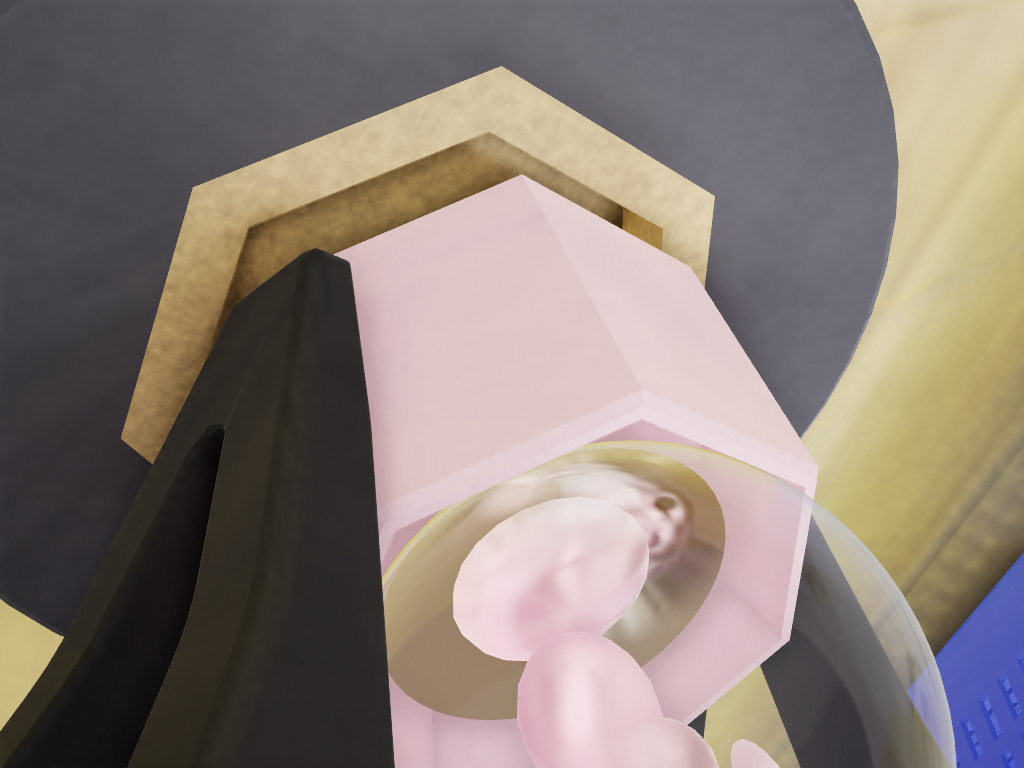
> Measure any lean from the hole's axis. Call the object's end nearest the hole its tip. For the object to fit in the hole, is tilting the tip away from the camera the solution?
No
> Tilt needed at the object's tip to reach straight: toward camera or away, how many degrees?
Toward, 3°
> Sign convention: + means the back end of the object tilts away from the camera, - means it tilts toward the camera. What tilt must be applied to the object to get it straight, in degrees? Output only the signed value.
+3
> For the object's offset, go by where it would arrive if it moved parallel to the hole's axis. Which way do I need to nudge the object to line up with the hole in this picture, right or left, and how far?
Left, 1 mm
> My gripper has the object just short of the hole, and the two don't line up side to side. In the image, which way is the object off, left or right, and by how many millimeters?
Right, 1 mm
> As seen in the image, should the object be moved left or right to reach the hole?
Left
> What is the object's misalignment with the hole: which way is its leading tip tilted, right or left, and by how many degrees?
Left, 2 degrees
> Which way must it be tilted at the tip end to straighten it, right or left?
right
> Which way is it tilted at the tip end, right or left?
left
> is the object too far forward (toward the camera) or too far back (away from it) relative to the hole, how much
too far back, 2 mm
